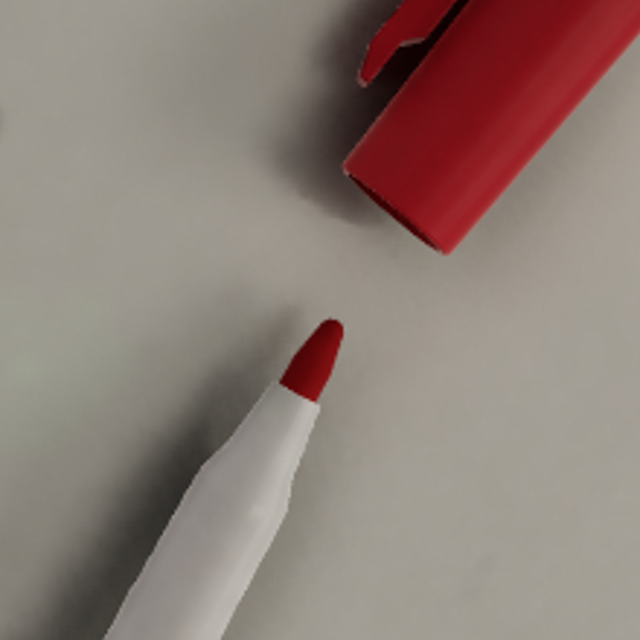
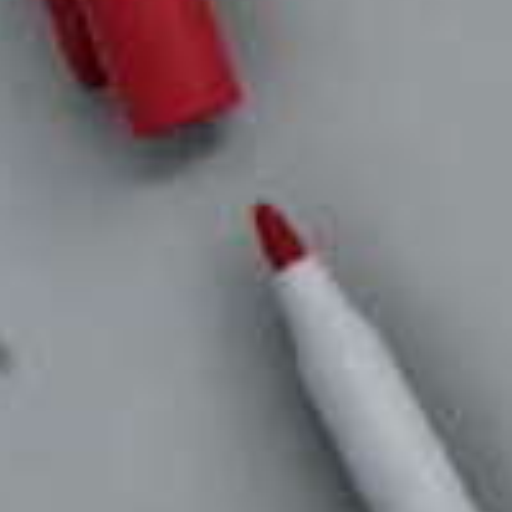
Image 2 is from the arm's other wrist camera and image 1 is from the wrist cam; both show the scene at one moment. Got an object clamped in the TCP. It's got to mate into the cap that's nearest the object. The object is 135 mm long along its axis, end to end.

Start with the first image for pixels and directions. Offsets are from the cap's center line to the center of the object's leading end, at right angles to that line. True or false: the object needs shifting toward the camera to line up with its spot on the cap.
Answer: True

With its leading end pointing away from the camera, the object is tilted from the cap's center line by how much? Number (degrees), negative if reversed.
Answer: 0
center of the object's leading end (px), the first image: [337, 319]
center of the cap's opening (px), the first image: [393, 212]
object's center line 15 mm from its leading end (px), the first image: [247, 483]
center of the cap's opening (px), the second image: [189, 122]
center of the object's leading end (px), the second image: [258, 202]
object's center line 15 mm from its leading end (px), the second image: [335, 346]
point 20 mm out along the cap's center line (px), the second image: [264, 327]
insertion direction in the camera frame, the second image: [-0.34, -0.94, -0.06]
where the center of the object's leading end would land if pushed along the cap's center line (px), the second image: [225, 110]
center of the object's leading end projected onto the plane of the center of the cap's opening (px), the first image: [410, 230]
